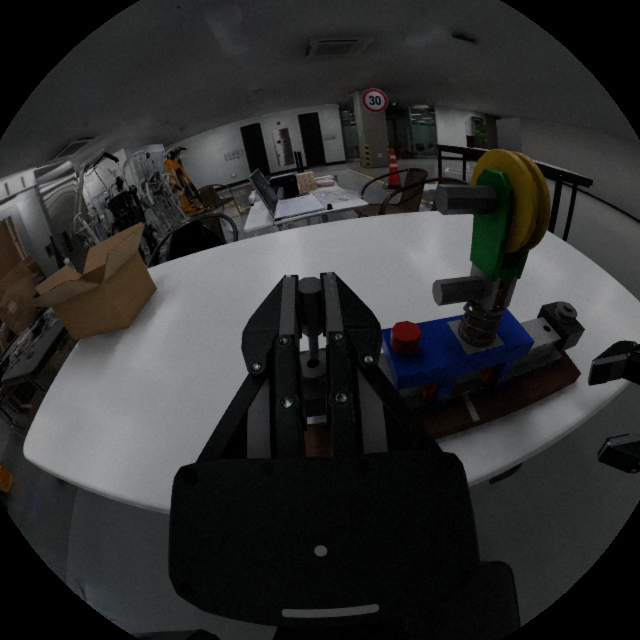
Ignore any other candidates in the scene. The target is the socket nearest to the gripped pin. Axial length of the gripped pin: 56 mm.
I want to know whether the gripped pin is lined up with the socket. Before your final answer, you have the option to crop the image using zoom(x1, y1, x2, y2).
zoom(260, 310, 360, 410)
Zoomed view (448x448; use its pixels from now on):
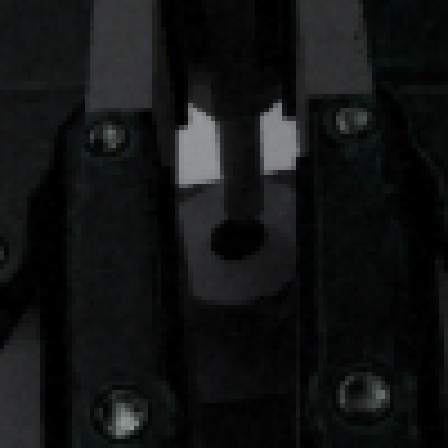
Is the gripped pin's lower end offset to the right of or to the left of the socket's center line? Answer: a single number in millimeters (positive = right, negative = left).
2.0
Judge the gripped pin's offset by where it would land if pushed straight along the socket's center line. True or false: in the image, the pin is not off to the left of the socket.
True
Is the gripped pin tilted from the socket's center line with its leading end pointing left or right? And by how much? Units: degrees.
6° left
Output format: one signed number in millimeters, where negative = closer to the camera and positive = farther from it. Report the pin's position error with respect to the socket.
1.5
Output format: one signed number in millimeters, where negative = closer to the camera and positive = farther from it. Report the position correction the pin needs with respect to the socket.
-1.5
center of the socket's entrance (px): (238, 238)
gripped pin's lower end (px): (244, 209)
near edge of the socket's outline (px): (242, 256)
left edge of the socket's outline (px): (213, 244)
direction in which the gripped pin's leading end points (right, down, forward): [0.03, 0.74, 0.68]
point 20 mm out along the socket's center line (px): (212, 141)
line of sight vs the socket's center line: 42°
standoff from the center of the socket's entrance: 4.1 mm
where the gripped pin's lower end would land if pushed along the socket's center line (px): (249, 227)
